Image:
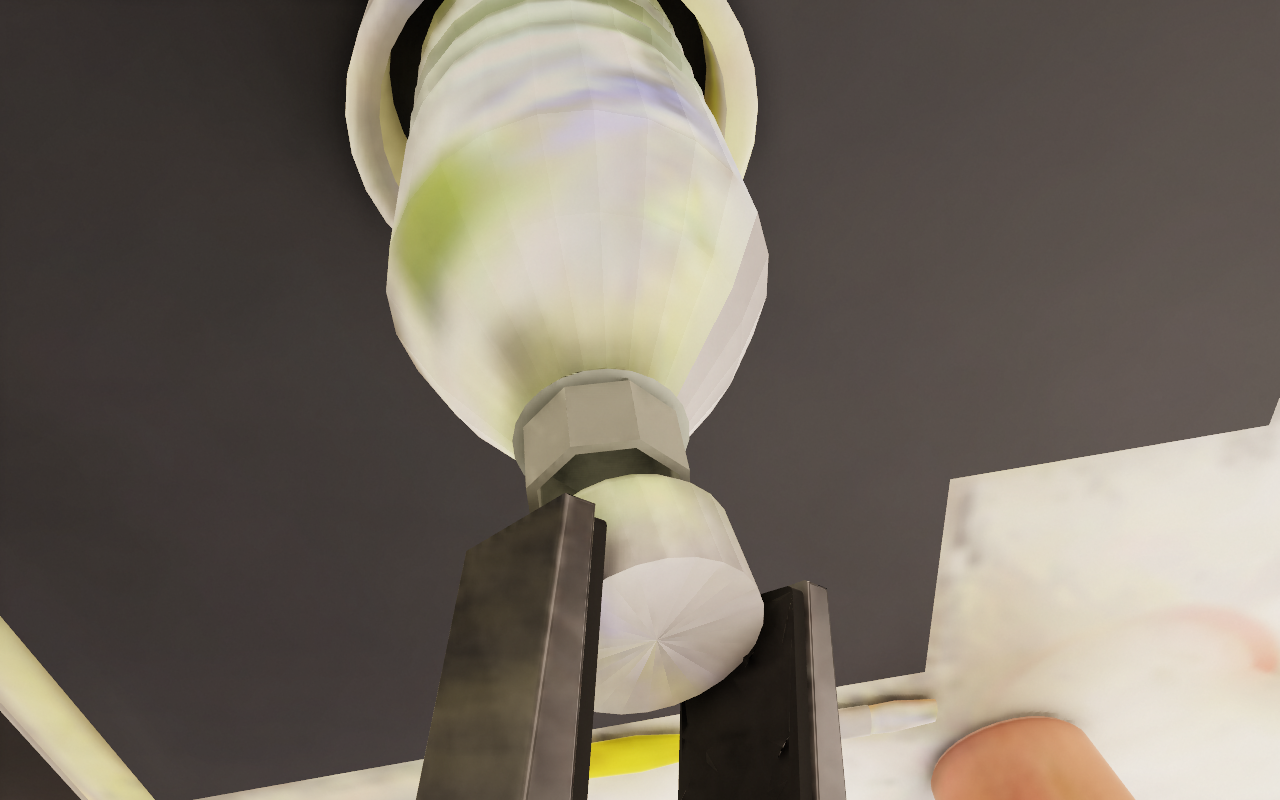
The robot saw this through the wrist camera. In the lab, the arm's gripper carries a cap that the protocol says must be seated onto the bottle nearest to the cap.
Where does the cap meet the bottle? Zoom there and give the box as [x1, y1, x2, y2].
[390, 330, 770, 710]
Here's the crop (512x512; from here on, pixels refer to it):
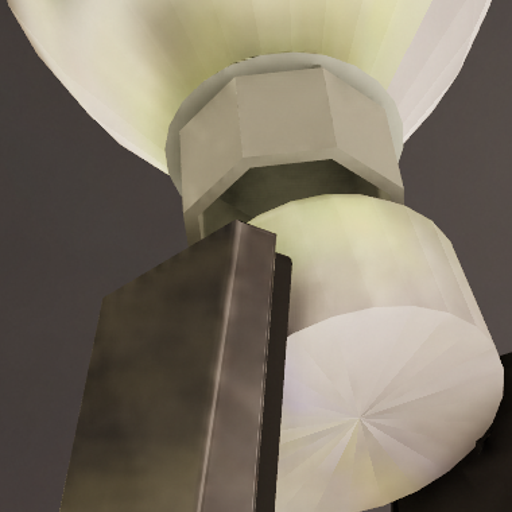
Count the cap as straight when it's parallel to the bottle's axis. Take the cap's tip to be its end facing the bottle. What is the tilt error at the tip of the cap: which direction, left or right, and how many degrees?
Left, 8°
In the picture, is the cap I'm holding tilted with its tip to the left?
Yes
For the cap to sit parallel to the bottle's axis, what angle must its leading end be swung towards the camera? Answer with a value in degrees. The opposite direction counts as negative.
1
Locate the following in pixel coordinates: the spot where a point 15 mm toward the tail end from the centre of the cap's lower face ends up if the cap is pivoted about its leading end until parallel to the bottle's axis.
(333, 413)
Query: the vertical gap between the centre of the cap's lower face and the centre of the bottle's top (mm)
3.8 mm
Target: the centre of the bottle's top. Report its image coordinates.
(295, 234)
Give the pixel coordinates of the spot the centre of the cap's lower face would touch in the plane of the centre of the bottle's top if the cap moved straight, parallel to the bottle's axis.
(312, 266)
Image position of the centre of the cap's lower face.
(316, 293)
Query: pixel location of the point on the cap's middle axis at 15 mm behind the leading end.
(355, 406)
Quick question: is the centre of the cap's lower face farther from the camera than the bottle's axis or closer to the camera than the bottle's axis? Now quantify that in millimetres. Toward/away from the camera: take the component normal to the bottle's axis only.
farther, 4.9 mm
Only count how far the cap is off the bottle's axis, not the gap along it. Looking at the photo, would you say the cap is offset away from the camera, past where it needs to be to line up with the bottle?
Yes
